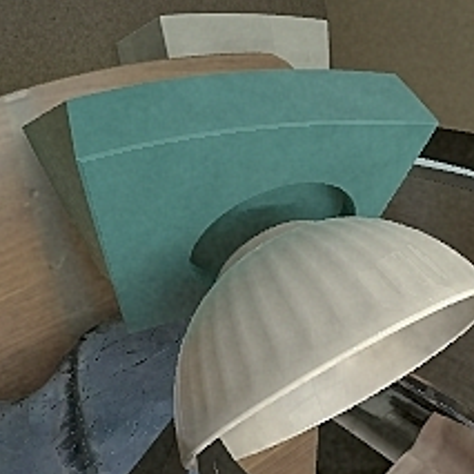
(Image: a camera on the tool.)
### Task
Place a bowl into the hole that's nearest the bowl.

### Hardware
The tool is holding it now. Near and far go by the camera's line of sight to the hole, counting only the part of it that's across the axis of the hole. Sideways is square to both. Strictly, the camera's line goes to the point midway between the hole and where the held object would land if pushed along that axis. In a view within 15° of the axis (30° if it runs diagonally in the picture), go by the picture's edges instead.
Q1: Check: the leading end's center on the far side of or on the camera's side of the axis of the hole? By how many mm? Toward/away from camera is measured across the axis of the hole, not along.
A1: Far side, 2.0 mm
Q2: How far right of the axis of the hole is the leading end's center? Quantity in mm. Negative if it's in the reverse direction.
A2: -4.7
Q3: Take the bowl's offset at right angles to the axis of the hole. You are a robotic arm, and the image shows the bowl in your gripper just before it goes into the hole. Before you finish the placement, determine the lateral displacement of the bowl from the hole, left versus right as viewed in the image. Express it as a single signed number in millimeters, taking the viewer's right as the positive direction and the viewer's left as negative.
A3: -4.7 mm
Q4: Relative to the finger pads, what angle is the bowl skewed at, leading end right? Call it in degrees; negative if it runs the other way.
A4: -15
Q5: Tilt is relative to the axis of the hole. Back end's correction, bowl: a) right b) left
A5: b
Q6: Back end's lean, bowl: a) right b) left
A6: a
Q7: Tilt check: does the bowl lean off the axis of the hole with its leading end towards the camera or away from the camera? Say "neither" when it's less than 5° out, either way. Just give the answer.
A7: neither
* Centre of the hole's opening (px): (275, 243)
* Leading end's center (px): (273, 264)
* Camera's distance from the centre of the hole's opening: 18.3 cm
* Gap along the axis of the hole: 8.2 mm
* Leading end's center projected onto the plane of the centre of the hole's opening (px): (266, 249)
